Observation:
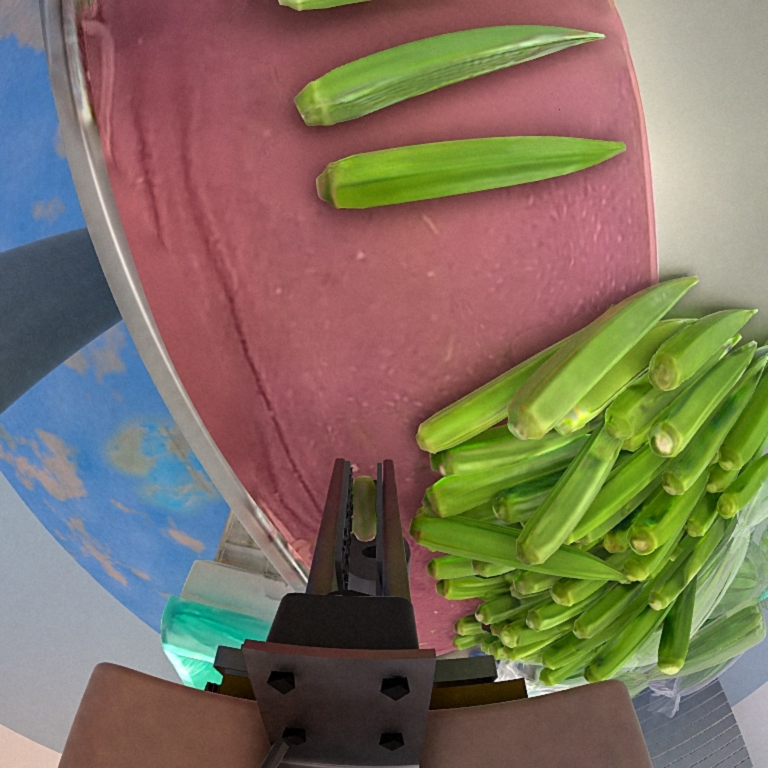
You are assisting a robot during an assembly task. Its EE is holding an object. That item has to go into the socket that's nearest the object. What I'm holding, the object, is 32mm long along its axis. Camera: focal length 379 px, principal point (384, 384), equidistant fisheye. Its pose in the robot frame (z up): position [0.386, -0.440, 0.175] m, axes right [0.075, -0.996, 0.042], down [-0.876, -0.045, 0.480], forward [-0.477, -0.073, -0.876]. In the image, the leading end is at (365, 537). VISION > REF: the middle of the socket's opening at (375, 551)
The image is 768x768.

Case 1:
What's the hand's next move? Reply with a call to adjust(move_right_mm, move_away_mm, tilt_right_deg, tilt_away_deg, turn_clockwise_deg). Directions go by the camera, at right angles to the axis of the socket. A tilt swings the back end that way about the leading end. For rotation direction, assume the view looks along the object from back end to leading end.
adjust(4.0, 8.0, 0, -13, 0)
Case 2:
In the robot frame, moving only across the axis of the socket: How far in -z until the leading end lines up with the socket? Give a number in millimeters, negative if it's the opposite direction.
8.2
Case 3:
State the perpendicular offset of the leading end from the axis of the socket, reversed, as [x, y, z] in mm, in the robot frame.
[0.4, -3.5, -8.2]
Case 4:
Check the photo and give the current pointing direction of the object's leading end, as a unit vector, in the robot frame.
[-0.97, -0.11, 0.22]
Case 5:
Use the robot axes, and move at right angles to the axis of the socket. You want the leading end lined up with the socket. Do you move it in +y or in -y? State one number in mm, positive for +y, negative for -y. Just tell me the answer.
-3.5
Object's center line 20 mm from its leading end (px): (362, 501)
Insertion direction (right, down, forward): [0.03, 0.88, 0.48]
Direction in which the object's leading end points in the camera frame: [0.04, 0.96, 0.28]
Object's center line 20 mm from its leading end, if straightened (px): (363, 508)
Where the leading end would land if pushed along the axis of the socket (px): (368, 565)
